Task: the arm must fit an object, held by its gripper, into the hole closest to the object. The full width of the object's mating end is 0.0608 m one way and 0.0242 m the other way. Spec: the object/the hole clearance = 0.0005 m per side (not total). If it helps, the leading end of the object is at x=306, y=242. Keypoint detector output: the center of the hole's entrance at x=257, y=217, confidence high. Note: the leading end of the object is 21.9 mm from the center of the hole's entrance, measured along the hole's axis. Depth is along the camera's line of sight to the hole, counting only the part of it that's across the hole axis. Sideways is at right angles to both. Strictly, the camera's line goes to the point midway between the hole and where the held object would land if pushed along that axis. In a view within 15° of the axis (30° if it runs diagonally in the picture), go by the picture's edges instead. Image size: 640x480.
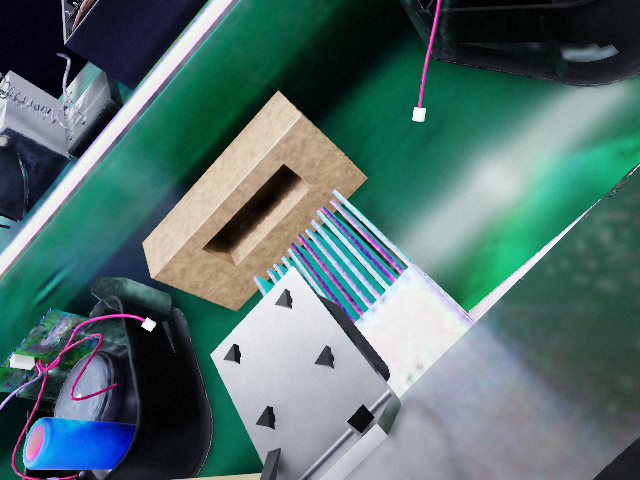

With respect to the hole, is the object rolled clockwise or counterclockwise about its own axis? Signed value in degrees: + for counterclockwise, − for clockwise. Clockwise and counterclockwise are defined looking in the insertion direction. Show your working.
Across its leading end, its midline runs from x=267, y=284 to x=346, y=199
Matched to the hole, that would run from x=268, y=285 to x=345, y=198
So it's rolled about 2° clockwise
=> -2
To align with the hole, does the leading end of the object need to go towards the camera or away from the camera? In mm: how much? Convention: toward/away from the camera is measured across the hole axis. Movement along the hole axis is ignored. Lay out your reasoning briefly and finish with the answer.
Leading end at x=306, y=242, hole at x=257, y=217
Gap along the axis ≈ 21.9 mm
Pushed straight in, it lands at x=290, y=218
Its miss has a component of 18.0 px away from the camera
Scale that way ≈ 1.4 px/mm
Offset = 18.0 / 1.4 = 12.9 mm
=> 12.9 mm towards
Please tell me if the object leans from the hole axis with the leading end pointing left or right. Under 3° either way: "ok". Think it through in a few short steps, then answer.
Leading end at x=306, y=242
50 mm back along its center line: x=357, y=306
If it were straight, that would be at x=351, y=311
The difference has a component of 8.0 px right
At about 2.27 px/mm, that's 8.0 / 2.27 = 3.5 mm
Its back end leans asin(3.5 / 50) = 4° that way, so its leading end points left
=> left
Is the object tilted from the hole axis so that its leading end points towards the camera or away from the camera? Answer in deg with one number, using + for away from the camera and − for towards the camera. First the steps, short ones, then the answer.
If it were straight, the object would be seen about 46° from end-on
It's seen about 46° from end-on
Its back end leans 46 - 46 = 0°
=> 0
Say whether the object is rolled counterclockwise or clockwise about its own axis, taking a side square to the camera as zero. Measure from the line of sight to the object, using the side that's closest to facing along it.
counterclockwise
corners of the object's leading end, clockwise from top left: x=333, y=188, x=358, y=210, x=281, y=292, x=251, y=276
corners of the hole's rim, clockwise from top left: x=282, y=162, x=312, y=186, x=236, y=266, x=201, y=249
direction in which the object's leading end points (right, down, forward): [-0.47, -0.56, 0.68]
